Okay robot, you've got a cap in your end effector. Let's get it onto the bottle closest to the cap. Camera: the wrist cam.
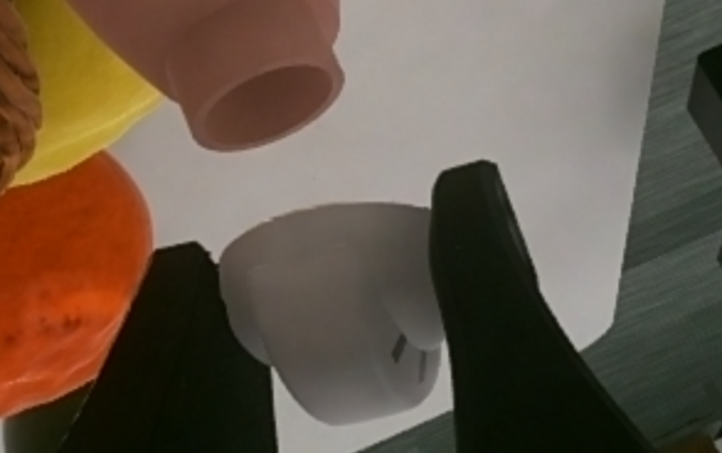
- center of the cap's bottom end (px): (341, 247)
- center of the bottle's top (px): (269, 105)
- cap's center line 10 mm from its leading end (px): (351, 331)
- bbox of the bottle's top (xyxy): [192, 56, 344, 152]
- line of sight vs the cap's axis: 68°
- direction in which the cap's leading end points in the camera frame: [-0.10, -0.85, 0.52]
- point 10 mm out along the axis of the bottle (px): (301, 178)
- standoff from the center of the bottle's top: 16 mm
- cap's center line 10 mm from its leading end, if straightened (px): (375, 325)
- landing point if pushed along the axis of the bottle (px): (288, 129)
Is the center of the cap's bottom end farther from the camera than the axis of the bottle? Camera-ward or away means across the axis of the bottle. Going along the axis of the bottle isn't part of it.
yes
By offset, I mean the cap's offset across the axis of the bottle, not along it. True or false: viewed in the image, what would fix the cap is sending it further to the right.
False
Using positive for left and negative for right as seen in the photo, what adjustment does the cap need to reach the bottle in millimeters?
+1 mm
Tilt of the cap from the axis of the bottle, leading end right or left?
right
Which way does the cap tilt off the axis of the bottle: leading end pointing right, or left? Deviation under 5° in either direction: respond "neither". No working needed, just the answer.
right
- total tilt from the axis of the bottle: 16°
